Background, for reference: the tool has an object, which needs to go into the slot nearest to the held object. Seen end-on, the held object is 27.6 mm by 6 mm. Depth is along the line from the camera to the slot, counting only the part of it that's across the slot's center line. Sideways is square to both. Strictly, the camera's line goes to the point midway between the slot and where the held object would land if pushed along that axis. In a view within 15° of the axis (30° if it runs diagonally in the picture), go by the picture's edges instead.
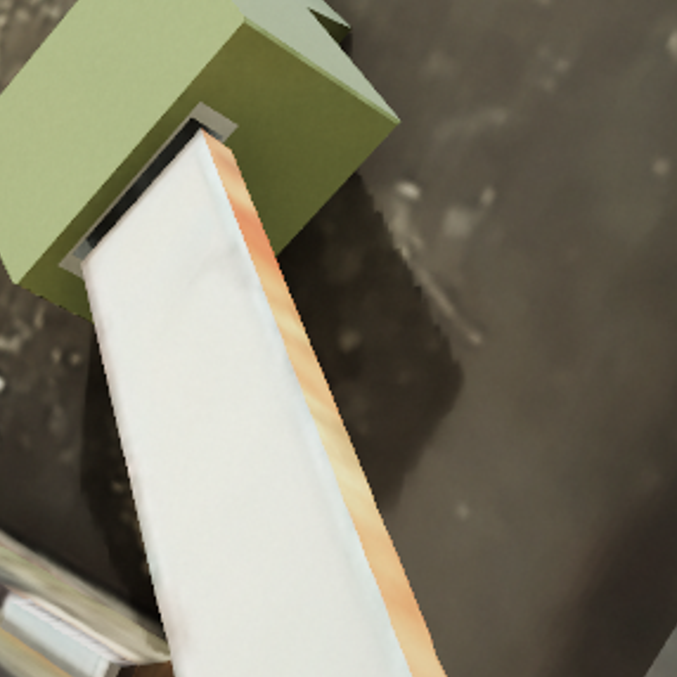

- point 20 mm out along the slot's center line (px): (192,271)
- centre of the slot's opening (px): (146,196)
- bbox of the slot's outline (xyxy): [71, 116, 223, 272]
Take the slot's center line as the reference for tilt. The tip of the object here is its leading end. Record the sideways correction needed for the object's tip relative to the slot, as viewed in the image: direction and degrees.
Left, 6°
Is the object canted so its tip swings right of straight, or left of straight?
Right
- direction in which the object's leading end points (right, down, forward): [-0.05, -0.49, 0.87]
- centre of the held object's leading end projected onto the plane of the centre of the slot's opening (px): (132,171)
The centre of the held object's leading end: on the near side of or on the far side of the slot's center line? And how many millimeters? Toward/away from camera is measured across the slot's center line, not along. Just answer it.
5.8 mm to the near side
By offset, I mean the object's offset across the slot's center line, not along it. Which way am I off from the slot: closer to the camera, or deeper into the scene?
Closer to the camera.
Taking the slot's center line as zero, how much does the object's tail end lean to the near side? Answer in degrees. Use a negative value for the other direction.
14
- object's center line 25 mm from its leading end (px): (180,288)
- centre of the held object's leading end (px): (154,207)
